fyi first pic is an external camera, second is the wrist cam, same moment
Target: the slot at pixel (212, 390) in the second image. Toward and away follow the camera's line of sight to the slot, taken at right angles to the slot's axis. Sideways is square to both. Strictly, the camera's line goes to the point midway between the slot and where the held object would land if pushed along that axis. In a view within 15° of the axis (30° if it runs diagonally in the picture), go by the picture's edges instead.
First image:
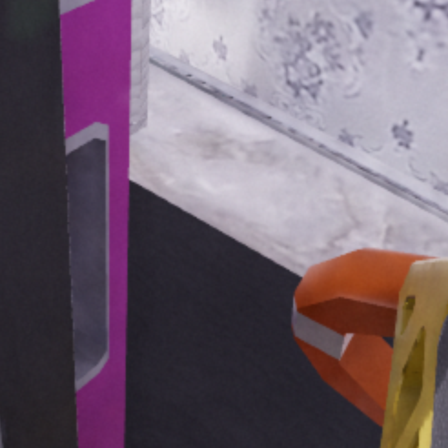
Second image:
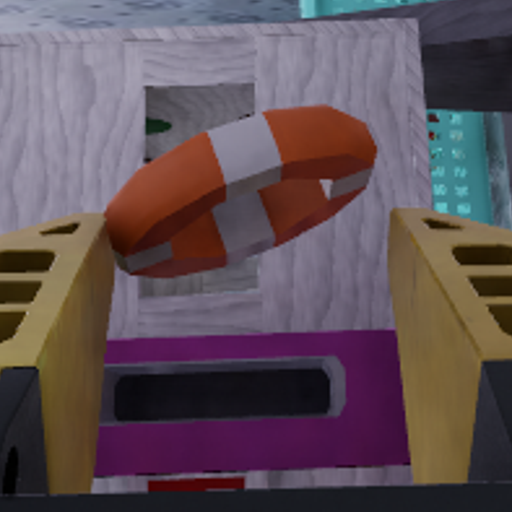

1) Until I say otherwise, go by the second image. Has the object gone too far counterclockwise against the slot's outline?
Yes
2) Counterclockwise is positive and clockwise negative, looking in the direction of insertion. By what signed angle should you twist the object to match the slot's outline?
-19°
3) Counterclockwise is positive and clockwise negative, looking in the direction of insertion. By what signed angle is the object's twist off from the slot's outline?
+19°
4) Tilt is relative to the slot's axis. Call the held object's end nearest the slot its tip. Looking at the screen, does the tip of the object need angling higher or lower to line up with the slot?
Higher
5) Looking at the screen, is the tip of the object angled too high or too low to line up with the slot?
Too low
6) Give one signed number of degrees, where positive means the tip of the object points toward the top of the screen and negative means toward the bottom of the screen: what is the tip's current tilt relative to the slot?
-7
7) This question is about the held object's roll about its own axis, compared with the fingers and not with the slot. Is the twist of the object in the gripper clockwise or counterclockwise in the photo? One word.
counterclockwise
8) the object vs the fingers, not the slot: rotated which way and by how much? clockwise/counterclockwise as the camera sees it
counterclockwise, 20°
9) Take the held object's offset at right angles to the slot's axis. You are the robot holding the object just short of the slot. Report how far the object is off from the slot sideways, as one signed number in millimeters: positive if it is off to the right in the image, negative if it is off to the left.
+6.5 mm
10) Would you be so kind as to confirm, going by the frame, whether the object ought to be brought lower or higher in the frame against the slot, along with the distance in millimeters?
Lower, 25.6 mm
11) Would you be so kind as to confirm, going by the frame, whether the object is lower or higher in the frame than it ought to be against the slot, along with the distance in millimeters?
Higher, 25.6 mm
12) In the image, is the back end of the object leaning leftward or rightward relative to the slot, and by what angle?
Rightward, 3°
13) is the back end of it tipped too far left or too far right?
right
